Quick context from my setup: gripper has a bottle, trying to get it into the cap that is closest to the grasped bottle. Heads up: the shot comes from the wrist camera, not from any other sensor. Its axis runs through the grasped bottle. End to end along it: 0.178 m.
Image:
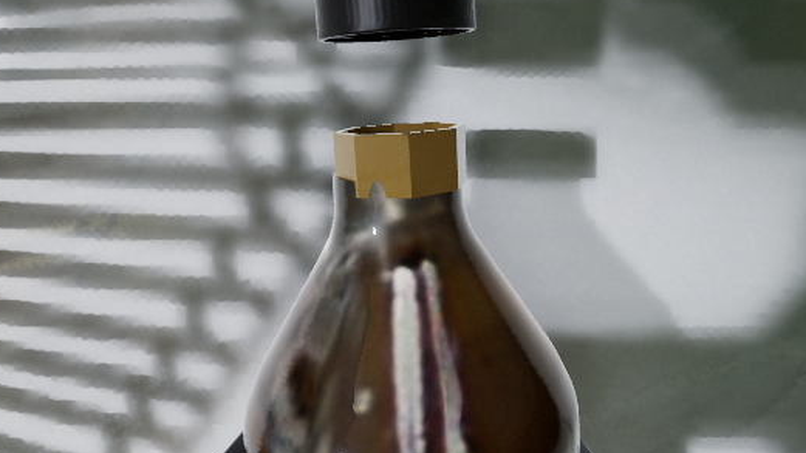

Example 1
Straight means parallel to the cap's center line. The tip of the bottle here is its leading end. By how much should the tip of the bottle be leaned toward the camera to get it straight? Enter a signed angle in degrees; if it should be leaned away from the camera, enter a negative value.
2°

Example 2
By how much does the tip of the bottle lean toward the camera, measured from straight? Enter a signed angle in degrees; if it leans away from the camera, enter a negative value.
-2°
